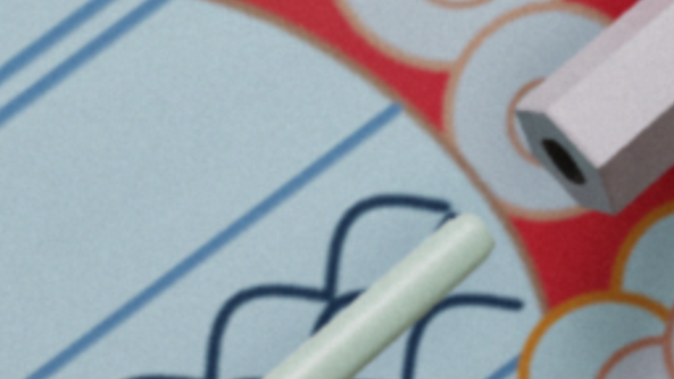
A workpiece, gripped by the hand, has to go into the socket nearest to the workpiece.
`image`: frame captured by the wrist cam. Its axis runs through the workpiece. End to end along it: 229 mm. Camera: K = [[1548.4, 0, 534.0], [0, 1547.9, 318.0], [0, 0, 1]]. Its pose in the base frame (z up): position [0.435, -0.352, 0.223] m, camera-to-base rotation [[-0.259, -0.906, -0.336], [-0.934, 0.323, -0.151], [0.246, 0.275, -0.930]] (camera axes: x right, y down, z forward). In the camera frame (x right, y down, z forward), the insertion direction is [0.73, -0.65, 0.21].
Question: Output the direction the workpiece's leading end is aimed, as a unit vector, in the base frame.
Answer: [0.22, -0.87, -0.44]
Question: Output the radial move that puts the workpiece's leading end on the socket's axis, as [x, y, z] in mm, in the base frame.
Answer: [-0.3, -0.1, 0.2]
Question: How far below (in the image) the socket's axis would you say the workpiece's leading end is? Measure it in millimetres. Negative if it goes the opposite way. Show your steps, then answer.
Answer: Leading end at x=481, y=227, socket at x=563, y=161
Gap along the axis ≈ 12.9 mm
Pushed straight in, it lands at x=561, y=159
Its miss has a component of 3.2 px up in the image
Scale that way ≈ 8.39 px/mm
Offset = 3.2 / 8.39 = 0.4 mm
=> -0.4
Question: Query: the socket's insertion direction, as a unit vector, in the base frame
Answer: [0.33, -0.92, -0.20]
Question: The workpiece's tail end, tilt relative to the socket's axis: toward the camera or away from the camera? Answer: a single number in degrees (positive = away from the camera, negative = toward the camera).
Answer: -15
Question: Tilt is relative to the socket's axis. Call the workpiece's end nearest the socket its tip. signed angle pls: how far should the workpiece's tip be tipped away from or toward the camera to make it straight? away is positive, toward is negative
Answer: -15°
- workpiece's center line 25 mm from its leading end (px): x=331, y=358
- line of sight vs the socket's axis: 73 degrees
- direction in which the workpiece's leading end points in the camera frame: [0.65, -0.60, 0.46]
